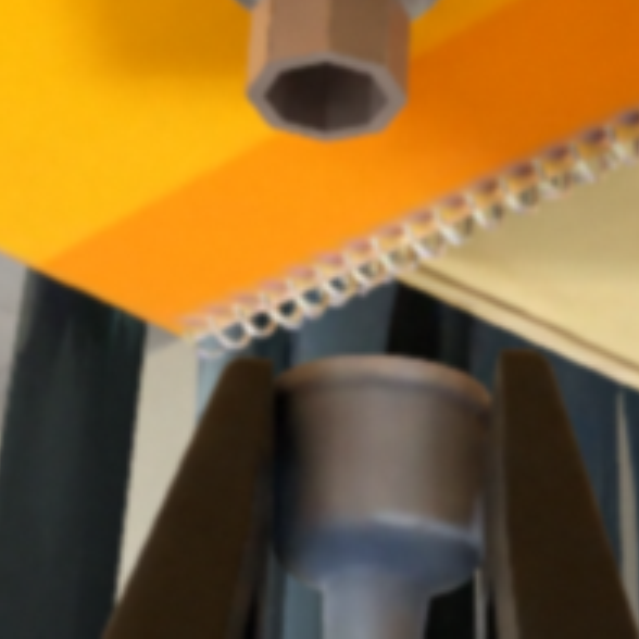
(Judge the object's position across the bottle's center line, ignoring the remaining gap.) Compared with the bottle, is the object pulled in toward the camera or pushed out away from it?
Pushed out

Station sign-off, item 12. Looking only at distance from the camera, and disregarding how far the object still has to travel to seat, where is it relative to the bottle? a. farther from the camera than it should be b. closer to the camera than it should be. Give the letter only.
a

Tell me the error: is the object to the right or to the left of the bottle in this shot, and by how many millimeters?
To the right, 5.2 millimeters

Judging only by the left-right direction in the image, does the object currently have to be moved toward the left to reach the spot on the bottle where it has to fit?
Yes

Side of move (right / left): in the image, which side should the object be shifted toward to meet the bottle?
Left
